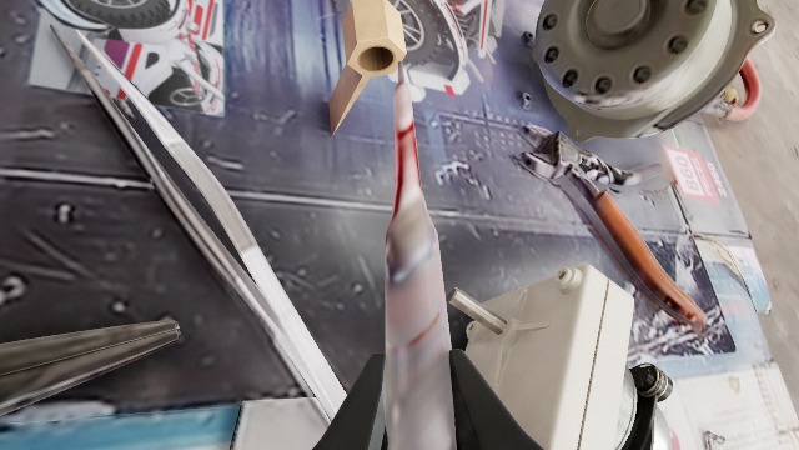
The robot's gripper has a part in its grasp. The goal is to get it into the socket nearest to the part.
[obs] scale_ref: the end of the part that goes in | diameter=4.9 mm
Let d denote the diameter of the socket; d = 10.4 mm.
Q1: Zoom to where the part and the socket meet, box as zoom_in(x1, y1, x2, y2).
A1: zoom_in(330, 0, 490, 160)
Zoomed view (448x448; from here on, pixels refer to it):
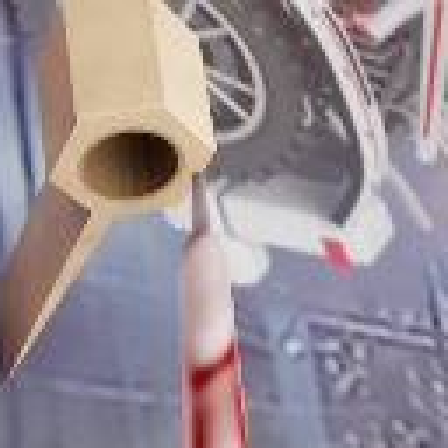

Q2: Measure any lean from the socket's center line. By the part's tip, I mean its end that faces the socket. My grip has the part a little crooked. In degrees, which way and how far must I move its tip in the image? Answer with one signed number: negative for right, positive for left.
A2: 4°

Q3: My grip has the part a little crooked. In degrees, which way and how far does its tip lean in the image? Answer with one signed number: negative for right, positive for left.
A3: -4°
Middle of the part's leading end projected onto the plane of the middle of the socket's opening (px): (195, 158)
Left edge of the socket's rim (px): (83, 172)
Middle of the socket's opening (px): (131, 165)

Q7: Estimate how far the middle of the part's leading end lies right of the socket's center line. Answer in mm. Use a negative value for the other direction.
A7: 7.1

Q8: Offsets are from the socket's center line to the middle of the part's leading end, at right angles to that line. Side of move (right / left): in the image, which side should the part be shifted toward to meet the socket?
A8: Left
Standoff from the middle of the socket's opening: 2.2 mm
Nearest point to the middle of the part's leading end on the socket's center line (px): (133, 181)

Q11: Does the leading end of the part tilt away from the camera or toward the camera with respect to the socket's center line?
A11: Away

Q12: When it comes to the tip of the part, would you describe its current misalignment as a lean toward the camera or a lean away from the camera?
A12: Away
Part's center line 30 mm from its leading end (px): (213, 401)
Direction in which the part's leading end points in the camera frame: [-0.05, -0.90, 0.43]
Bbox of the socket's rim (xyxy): [83, 131, 178, 197]
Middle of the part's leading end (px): (198, 174)
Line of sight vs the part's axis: 46°
